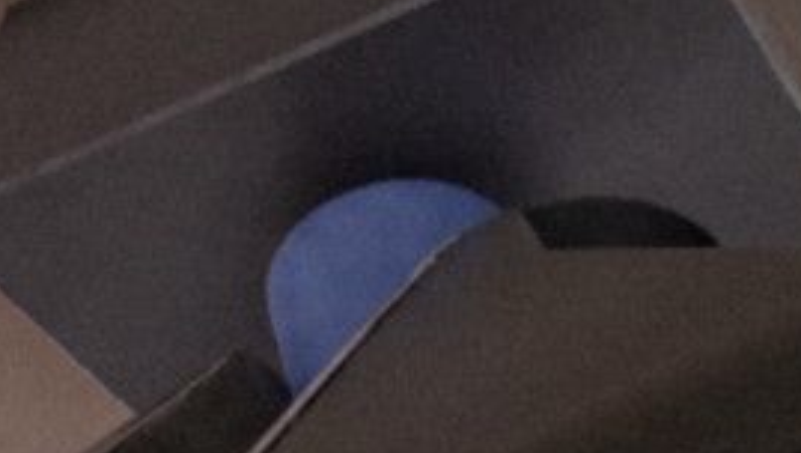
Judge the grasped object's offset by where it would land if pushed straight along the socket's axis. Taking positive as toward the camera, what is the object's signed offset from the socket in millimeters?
+4.8 mm

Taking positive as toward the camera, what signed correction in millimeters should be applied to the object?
-4.8 mm

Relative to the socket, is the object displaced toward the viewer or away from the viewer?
Toward the viewer

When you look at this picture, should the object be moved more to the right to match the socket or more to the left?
right

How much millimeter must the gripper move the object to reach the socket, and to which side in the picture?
15.4 mm to the right

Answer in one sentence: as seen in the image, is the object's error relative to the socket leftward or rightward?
Its error is leftward.

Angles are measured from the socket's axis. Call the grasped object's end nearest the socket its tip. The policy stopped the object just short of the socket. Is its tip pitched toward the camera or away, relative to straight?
Its tip is pitched away from the camera.

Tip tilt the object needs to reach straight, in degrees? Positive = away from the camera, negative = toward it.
-7°

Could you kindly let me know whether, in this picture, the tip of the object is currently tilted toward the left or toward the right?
The tip is tilted toward the left.
